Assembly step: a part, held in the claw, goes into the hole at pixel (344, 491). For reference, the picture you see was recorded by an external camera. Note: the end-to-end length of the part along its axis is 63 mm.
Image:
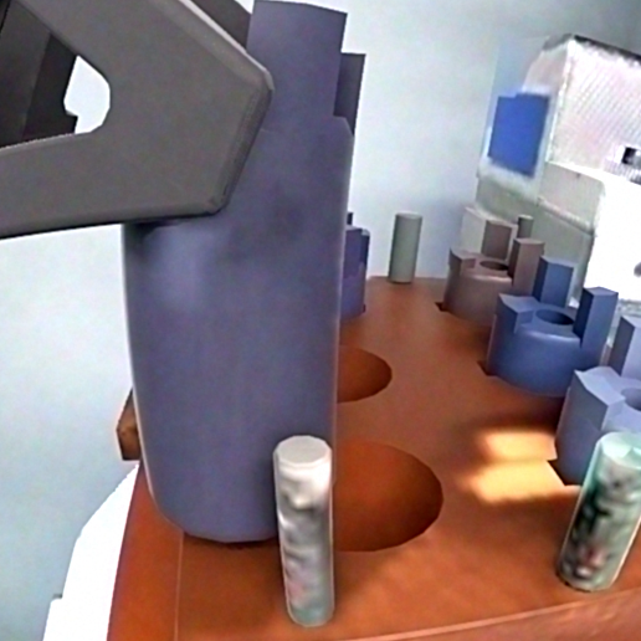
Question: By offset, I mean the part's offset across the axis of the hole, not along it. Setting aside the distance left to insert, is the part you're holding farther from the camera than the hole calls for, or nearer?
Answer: Nearer
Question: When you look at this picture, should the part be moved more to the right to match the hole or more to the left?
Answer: right
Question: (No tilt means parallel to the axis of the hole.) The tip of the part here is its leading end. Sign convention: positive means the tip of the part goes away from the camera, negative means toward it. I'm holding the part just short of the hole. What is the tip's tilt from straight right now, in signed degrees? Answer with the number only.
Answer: -4
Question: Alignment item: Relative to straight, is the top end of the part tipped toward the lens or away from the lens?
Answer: The top end is tipped 4° away from the lens.
